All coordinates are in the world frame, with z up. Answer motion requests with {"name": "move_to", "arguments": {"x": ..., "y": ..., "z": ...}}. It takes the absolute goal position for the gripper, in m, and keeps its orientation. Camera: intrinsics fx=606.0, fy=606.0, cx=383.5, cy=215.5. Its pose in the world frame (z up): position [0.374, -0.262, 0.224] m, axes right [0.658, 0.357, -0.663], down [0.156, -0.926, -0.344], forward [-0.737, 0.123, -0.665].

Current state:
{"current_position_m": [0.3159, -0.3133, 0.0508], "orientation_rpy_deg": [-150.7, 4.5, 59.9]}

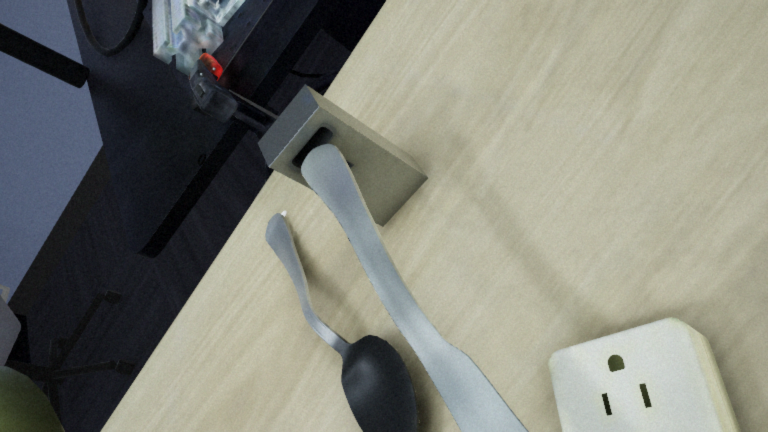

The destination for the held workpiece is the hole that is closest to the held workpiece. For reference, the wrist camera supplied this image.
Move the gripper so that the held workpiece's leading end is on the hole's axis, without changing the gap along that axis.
{"name": "move_to", "arguments": {"x": 0.3158, "y": -0.3135, "z": 0.0503}}
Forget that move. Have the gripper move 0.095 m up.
{"name": "move_to", "arguments": {"x": 0.3159, "y": -0.3133, "z": 0.1458}}
